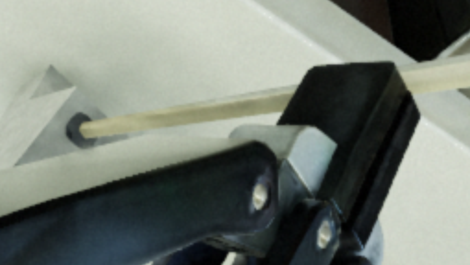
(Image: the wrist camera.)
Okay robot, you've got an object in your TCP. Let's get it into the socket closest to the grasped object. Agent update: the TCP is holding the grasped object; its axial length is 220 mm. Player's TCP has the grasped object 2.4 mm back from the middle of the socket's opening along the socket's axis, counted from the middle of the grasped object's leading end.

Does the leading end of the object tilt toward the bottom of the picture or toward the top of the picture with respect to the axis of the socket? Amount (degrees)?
down, 0.3 degrees

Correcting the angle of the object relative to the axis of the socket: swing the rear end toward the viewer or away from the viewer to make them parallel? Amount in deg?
toward, 16.7 degrees

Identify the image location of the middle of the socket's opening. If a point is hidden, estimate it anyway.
(82, 130)

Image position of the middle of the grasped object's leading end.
(85, 130)

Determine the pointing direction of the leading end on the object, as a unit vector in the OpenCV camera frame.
[-0.76, 0.13, 0.63]

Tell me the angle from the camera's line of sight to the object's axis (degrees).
43.1 degrees

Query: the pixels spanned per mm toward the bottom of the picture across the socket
3.1

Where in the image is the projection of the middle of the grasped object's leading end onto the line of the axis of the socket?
(86, 130)

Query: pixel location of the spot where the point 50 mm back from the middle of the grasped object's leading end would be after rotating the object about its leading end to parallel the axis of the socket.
(174, 117)

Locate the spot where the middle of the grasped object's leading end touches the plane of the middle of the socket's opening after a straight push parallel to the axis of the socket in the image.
(82, 130)
